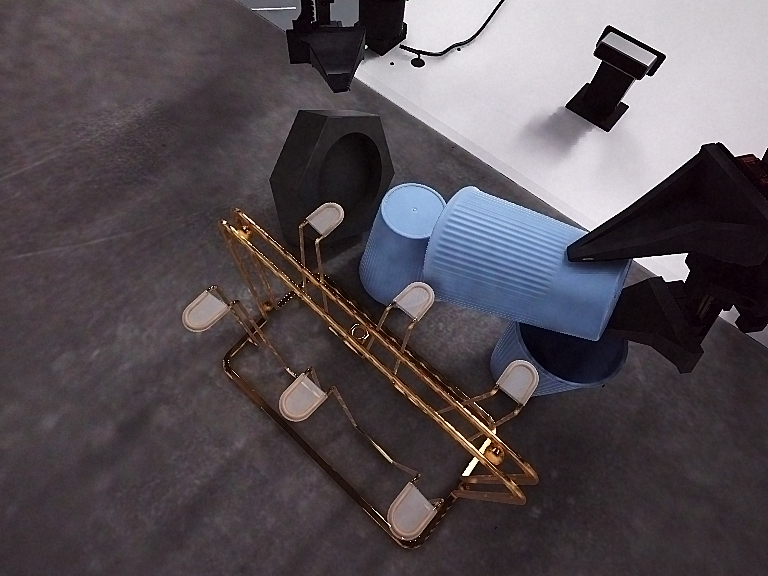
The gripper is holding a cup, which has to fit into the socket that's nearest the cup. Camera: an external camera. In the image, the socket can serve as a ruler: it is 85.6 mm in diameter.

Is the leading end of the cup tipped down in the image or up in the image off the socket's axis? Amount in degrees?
Down, 2.1 degrees

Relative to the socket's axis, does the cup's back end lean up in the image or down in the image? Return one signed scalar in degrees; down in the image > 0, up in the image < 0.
-2.1

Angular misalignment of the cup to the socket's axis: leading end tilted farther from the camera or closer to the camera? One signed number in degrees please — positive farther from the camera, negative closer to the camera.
-2.3

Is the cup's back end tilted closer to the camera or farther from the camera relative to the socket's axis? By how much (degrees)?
Farther, 2.3 degrees

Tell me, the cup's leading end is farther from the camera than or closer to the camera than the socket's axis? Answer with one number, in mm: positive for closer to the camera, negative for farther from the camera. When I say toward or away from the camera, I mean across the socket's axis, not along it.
28

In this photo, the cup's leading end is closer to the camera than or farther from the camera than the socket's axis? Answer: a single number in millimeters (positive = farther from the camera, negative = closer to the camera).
-28

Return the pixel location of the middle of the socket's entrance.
(351, 180)

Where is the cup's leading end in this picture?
(455, 245)

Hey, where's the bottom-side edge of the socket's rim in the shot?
(338, 224)

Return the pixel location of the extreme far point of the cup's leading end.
(475, 250)

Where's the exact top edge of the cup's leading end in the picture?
(474, 187)

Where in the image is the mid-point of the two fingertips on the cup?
(562, 288)

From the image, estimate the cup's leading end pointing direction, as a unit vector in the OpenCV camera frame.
[-0.79, -0.33, 0.51]

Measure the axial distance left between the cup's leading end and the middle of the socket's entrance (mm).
136 mm

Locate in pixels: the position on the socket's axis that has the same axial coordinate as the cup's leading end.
(480, 221)

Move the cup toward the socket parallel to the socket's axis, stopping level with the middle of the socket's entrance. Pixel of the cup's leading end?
(324, 197)
